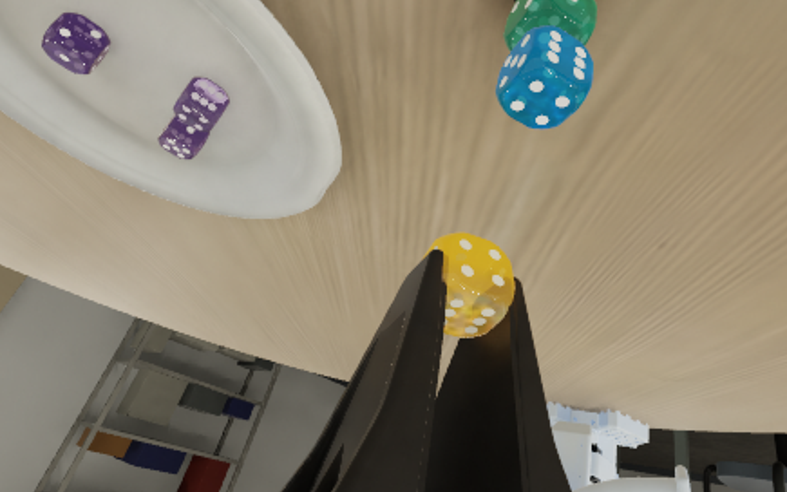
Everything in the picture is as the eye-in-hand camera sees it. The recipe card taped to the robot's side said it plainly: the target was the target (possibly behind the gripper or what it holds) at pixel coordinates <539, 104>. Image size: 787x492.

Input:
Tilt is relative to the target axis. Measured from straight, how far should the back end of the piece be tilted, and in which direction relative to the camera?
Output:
15°, away from the camera
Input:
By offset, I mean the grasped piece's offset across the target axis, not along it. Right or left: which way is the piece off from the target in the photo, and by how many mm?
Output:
Left, 9.0 mm
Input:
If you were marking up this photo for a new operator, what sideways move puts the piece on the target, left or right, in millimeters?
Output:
Right, 9.0 mm
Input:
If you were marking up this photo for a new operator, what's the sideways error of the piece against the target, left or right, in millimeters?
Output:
Left, 9.0 mm
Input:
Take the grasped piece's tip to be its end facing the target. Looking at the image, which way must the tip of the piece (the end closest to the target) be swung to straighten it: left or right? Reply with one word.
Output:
right
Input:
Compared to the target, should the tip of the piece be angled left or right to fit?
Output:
Right.
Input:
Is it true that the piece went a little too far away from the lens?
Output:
Yes
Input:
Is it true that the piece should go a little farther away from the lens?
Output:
No
